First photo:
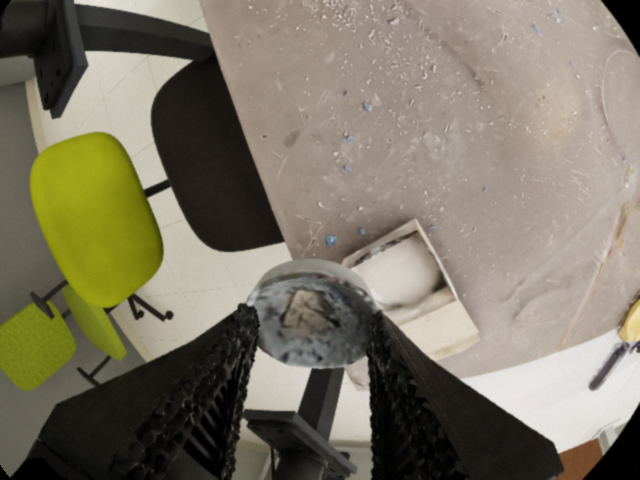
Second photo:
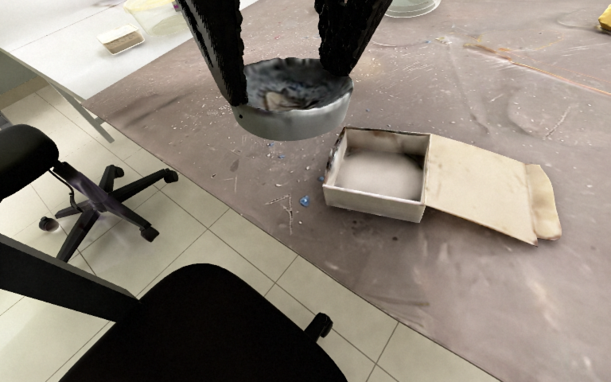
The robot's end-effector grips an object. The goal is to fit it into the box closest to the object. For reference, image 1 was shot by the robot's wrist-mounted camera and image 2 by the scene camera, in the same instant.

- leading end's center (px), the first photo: [312, 308]
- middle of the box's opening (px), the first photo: [400, 288]
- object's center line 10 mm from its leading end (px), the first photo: [311, 325]
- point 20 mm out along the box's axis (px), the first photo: [401, 311]
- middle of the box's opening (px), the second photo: [379, 159]
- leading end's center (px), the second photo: [289, 110]
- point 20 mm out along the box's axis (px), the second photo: [381, 132]
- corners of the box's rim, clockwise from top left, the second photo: [345, 127], [431, 134], [424, 202], [323, 185]
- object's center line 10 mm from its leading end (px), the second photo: [288, 88]
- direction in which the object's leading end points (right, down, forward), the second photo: [0.00, 0.69, 0.73]
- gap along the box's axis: 45.2 mm
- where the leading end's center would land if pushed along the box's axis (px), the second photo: [306, 176]
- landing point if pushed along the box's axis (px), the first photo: [333, 255]
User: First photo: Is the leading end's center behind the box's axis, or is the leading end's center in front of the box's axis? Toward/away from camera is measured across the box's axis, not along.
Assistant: in front
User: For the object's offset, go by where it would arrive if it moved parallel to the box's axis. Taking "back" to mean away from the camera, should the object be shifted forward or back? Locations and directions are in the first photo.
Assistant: back
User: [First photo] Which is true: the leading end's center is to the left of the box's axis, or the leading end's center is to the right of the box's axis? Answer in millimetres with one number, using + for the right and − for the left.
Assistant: -39.9
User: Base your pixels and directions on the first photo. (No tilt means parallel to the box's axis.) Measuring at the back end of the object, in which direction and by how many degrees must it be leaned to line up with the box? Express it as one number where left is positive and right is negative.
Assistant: +11°
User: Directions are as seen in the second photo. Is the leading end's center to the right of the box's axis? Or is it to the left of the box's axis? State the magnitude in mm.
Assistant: 42.2 mm left
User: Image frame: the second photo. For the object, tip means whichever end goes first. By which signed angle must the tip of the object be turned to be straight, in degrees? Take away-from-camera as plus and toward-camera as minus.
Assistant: +6°
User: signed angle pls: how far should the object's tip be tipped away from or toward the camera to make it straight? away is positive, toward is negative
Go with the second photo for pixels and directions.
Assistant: +6°
